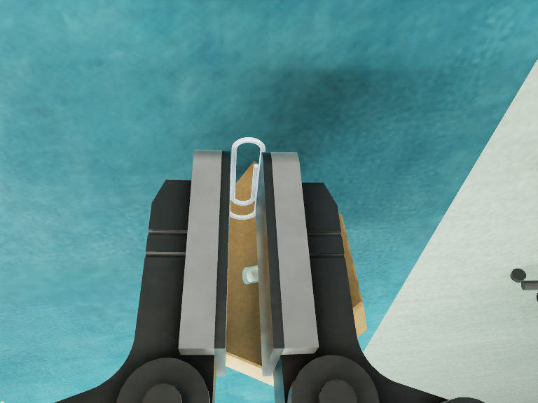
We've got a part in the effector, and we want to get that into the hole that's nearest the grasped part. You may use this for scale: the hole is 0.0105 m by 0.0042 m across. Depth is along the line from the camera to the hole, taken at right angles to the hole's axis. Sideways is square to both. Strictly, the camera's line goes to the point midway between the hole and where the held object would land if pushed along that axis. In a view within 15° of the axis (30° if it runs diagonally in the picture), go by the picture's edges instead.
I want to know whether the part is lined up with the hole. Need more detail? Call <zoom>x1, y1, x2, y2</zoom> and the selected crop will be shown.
<zoom>140, 110, 330, 300</zoom>
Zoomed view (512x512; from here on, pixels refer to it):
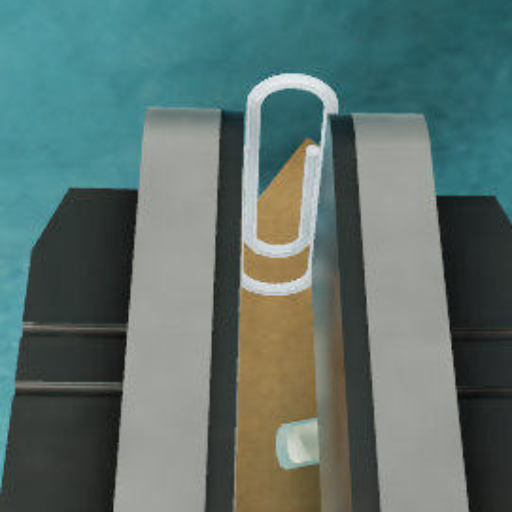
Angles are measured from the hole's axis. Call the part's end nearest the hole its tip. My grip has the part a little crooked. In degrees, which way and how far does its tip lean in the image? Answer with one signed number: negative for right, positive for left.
15°
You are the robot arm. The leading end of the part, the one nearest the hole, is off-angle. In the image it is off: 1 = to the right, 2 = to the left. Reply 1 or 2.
2
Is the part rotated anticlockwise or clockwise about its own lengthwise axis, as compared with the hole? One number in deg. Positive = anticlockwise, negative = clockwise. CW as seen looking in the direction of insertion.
-5
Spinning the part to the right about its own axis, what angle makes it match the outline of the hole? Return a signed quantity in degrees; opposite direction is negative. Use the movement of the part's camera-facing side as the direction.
5
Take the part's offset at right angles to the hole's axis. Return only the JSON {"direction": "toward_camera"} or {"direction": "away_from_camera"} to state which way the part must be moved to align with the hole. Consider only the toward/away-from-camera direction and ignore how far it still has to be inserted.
{"direction": "toward_camera"}
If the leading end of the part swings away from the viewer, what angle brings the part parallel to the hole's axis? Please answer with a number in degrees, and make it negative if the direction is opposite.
-9
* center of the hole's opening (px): (338, 436)
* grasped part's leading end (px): (273, 292)
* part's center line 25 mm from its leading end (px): (285, 104)
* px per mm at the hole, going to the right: 10.0
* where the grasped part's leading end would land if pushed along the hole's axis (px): (336, 418)
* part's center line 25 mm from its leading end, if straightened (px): (177, 99)
